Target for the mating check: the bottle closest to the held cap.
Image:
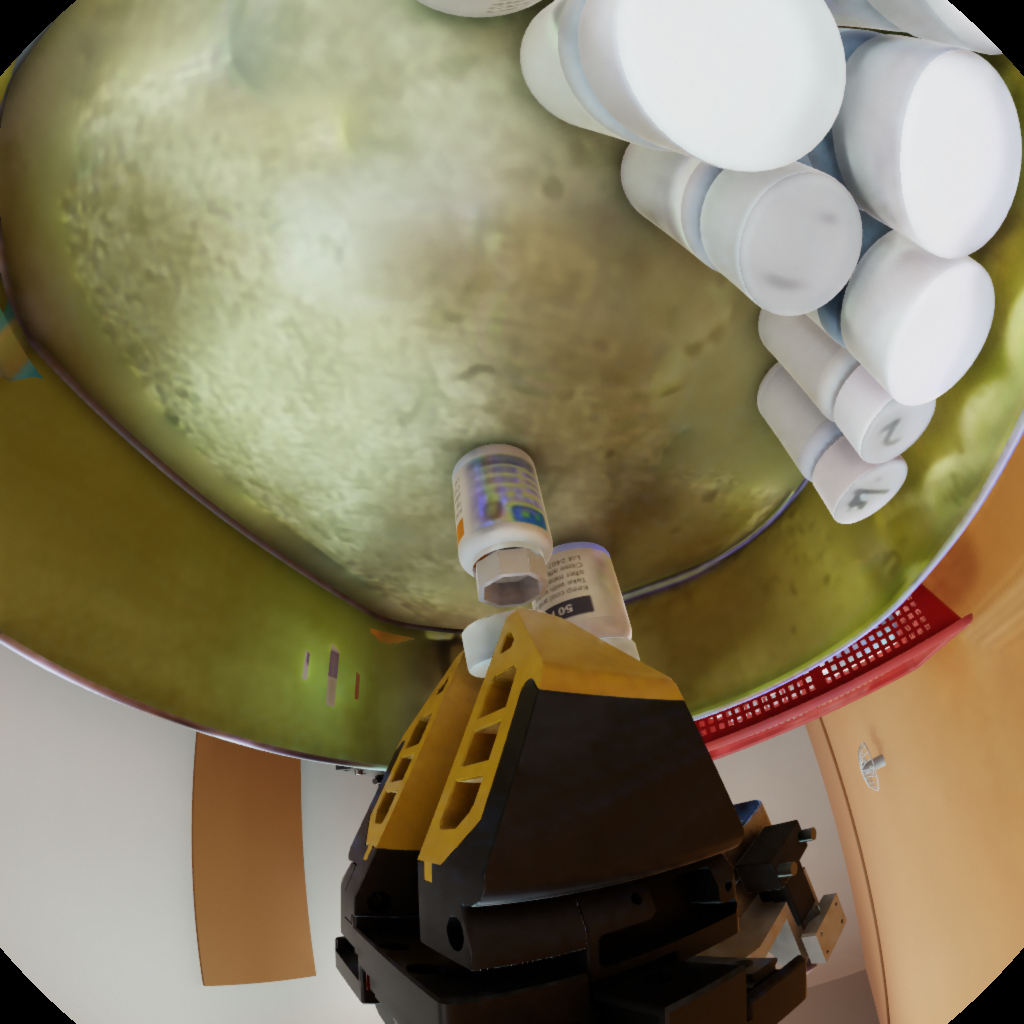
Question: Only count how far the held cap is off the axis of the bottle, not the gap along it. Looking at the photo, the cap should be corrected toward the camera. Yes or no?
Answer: Yes
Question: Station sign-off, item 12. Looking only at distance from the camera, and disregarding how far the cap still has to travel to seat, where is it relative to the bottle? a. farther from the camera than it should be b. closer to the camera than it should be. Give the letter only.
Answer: a
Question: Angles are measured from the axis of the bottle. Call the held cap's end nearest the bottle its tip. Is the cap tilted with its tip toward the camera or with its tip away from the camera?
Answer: It's tilted 6° with its tip toward the camera.
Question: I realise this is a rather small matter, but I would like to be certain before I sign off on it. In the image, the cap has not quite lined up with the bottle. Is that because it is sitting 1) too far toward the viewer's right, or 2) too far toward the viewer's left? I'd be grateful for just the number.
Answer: 2
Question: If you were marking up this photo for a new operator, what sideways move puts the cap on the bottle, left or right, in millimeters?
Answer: Right, 3.1 mm
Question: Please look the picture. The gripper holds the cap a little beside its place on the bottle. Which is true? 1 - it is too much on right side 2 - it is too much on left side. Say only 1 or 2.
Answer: 2
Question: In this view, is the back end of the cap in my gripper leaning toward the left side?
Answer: No
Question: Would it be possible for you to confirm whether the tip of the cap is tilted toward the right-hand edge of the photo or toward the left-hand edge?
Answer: It is tilted toward the left-hand edge.
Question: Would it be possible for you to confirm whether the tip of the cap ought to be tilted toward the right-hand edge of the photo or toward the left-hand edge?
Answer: It ought to be tilted toward the right-hand edge.
